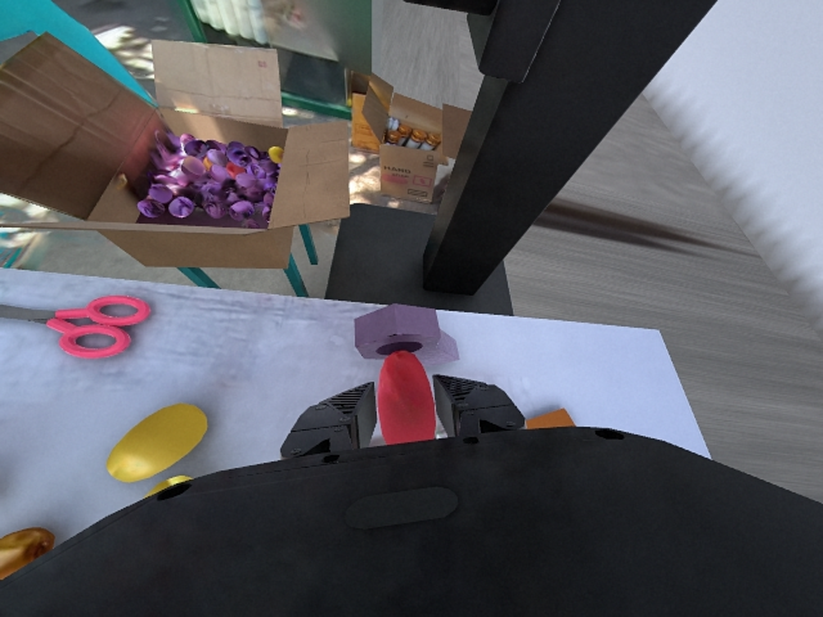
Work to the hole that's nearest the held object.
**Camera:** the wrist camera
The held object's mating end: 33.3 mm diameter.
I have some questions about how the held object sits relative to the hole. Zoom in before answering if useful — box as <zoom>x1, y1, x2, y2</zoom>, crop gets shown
<zoom>300, 300, 460, 460</zoom>
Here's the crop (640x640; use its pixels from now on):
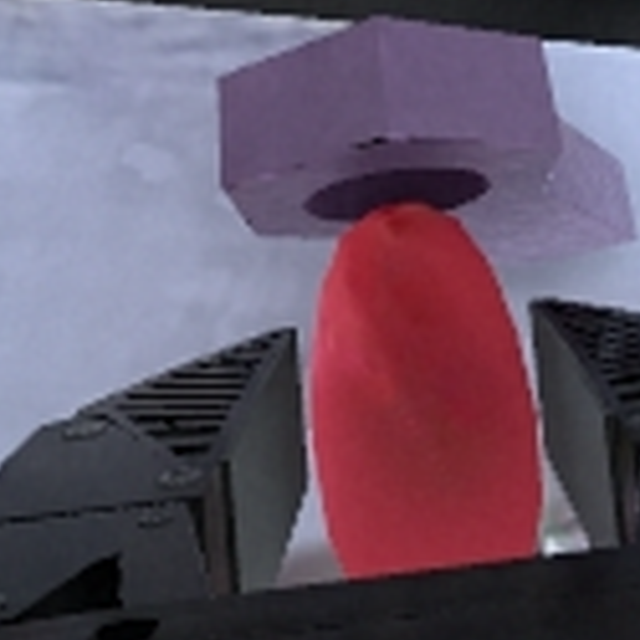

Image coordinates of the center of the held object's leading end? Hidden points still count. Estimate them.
[398, 208]

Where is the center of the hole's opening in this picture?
[397, 197]

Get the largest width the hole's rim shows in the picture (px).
189 px

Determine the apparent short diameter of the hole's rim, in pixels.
51 px

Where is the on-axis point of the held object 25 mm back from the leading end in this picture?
[414, 344]

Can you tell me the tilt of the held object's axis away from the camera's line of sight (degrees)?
75°

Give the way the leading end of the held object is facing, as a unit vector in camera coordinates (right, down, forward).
[-0.14, -0.89, 0.42]

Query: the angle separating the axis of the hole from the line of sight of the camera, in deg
74°

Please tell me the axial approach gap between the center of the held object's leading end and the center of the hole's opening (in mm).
0.6 mm

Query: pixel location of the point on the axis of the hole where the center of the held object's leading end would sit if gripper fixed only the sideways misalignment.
[398, 200]

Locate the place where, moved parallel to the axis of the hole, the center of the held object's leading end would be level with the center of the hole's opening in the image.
[397, 206]

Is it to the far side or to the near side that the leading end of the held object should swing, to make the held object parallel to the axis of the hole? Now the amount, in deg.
0°

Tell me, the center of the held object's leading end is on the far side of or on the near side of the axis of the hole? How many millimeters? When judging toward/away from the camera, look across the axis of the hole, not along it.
Hard to tell from this view: probably between 0.0 mm and 15.0 mm to the far side. I'd look again from closer, or from another side.

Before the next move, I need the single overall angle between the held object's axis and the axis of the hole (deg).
1°
